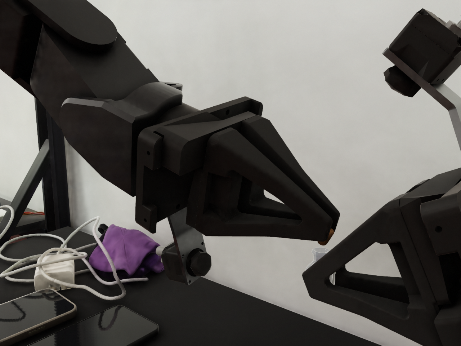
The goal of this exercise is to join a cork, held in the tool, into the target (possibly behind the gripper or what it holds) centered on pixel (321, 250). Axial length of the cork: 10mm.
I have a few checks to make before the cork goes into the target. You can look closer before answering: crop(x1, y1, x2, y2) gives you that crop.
crop(270, 190, 370, 290)
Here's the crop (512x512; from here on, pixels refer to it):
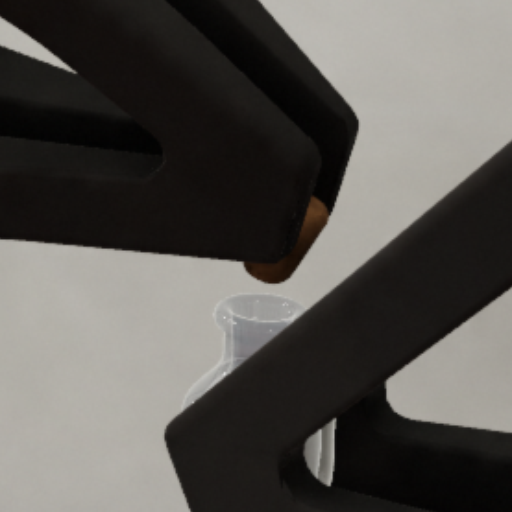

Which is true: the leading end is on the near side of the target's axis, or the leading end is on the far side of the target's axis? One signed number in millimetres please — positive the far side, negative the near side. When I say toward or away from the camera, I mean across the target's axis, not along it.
-1

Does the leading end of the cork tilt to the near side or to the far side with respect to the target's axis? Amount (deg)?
Far side, 7 degrees

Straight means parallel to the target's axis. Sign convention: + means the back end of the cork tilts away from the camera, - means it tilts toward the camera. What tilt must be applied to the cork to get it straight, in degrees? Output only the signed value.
+7

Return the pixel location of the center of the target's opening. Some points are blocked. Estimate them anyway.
(262, 308)

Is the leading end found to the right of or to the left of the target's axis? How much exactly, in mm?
0 mm

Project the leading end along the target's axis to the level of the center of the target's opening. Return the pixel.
(261, 310)

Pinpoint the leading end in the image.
(263, 273)

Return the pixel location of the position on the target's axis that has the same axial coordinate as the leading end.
(264, 271)

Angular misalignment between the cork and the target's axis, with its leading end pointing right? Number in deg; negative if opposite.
-17

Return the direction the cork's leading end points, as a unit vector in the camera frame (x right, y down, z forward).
[-0.26, 0.89, 0.37]

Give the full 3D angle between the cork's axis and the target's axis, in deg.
18 degrees
